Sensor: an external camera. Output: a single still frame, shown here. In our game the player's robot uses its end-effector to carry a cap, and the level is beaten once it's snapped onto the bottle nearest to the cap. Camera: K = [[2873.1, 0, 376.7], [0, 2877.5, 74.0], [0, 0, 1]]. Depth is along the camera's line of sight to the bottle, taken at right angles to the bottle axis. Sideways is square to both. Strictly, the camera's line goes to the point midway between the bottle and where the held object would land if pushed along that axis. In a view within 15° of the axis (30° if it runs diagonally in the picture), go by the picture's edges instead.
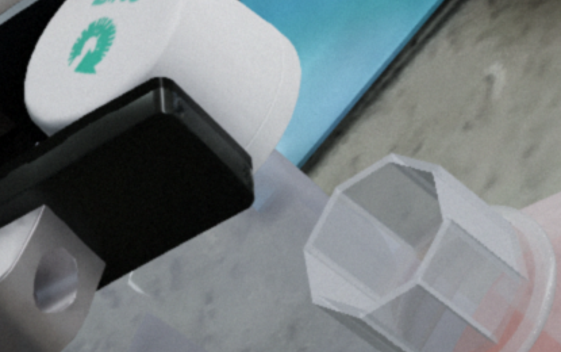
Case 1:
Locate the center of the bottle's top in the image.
[375, 234]
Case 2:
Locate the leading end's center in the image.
[212, 128]
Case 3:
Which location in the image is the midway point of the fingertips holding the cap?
[209, 41]
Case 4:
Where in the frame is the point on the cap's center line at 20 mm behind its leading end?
[116, 47]
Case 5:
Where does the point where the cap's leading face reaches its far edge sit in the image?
[164, 92]
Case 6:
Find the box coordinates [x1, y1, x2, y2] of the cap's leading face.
[125, 32, 301, 227]
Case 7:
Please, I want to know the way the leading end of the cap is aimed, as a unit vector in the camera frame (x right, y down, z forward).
[0.62, 0.56, 0.55]
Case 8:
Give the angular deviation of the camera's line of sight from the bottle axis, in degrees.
48 degrees
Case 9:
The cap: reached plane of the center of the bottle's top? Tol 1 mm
no
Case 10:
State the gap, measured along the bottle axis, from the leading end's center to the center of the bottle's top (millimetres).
32.3 mm
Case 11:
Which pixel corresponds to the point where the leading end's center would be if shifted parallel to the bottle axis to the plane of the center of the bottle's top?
[350, 233]
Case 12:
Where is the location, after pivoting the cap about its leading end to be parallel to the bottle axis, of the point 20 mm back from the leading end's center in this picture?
[119, 57]
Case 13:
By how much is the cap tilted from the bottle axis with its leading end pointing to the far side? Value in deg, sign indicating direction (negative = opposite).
-6
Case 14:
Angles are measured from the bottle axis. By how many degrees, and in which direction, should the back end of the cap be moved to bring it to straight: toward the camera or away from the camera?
6°, toward the camera
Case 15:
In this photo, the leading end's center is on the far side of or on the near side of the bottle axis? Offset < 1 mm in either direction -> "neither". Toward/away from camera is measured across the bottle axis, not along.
far side
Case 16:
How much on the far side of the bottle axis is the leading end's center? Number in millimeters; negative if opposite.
+4.5
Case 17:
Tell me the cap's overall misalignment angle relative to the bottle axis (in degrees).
7 degrees
